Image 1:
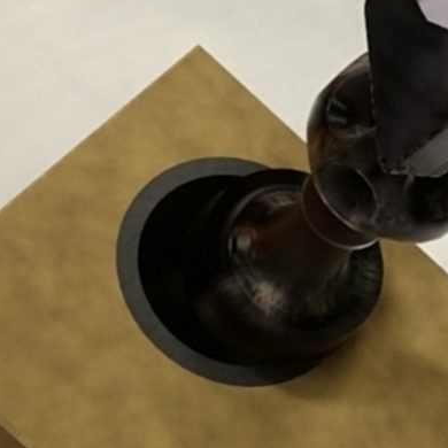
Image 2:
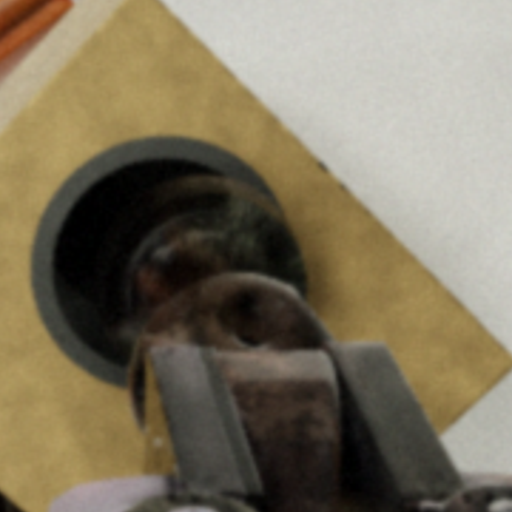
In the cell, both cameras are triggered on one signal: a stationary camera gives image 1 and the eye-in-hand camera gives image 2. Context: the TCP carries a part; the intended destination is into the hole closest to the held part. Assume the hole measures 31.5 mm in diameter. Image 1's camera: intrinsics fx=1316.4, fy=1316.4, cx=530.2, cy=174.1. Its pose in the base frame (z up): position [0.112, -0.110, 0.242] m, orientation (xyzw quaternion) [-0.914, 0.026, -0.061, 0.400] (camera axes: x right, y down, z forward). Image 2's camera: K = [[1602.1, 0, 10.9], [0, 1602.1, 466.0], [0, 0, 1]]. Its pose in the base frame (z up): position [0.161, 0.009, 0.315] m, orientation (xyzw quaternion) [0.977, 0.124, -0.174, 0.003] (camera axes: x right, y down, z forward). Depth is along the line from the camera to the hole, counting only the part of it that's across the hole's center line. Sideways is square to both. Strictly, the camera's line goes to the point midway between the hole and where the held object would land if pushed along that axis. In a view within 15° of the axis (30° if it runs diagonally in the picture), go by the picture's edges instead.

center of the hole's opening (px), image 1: [241, 267]
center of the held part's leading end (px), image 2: [197, 278]
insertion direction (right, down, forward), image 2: [-0.01, -0.35, 0.94]
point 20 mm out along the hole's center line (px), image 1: [291, 213]
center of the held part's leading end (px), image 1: [274, 276]
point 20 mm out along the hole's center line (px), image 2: [176, 303]
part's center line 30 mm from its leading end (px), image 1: [358, 194]
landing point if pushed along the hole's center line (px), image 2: [196, 277]
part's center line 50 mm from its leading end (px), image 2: [252, 384]
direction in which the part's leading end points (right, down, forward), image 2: [-0.02, -0.35, 0.94]
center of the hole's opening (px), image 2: [161, 267]
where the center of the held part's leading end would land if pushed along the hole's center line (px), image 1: [273, 277]
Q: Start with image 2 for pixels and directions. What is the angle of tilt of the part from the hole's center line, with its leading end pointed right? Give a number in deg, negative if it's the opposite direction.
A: 0
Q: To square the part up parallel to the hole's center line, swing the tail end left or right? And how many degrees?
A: 0°
